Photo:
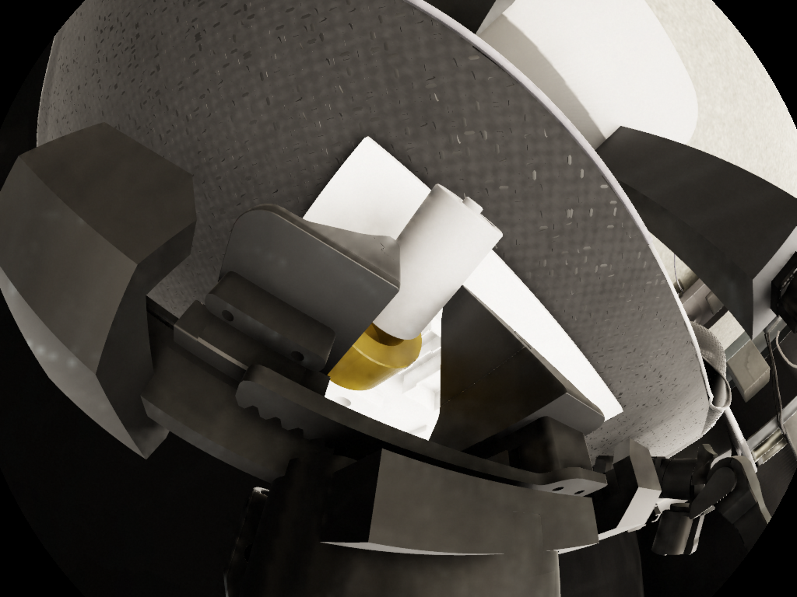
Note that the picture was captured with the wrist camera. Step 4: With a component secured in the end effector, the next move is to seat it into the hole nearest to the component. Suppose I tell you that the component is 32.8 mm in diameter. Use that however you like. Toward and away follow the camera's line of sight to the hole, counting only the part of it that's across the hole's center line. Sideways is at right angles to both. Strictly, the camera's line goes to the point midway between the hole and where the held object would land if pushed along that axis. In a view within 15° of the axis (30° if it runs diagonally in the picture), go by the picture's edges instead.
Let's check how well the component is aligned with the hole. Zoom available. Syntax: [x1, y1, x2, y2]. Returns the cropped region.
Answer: [330, 190, 560, 420]
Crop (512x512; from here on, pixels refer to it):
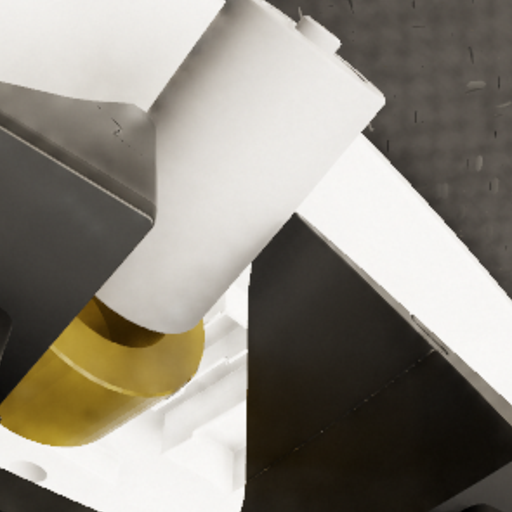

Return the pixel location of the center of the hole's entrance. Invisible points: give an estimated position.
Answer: (110, 274)

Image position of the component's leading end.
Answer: (131, 275)

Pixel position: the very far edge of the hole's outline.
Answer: (143, 247)

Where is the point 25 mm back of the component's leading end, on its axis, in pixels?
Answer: (204, 182)

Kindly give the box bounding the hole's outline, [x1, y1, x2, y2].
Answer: [41, 208, 171, 347]

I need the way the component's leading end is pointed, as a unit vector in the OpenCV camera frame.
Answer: [-0.55, 0.72, 0.42]

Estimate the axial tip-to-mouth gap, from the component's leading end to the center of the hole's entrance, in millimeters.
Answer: 4.0

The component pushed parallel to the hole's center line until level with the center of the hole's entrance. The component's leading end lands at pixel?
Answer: (119, 285)

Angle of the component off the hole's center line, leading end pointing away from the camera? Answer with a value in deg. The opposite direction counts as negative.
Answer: -5

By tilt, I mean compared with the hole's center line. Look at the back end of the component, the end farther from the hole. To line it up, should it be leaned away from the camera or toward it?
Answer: Toward it

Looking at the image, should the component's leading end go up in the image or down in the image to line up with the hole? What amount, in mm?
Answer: 2.9 mm up
